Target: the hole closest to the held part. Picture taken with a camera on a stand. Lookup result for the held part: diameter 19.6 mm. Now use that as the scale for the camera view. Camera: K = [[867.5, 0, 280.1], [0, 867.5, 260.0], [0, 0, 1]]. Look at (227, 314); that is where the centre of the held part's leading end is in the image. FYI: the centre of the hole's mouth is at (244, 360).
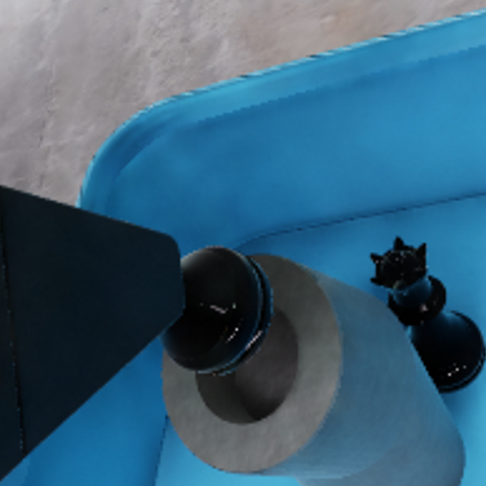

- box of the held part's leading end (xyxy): [184, 254, 274, 375]
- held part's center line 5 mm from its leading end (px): (205, 307)
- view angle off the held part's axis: 46 deg
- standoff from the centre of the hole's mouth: 10.6 mm
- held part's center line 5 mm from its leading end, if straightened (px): (208, 308)
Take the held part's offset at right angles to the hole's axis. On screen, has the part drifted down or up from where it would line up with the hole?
Up
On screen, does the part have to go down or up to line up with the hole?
Down
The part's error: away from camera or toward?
Toward the camera.
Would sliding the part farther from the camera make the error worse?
No
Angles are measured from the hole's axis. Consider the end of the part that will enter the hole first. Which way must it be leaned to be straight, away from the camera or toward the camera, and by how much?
Away from the camera, 8°
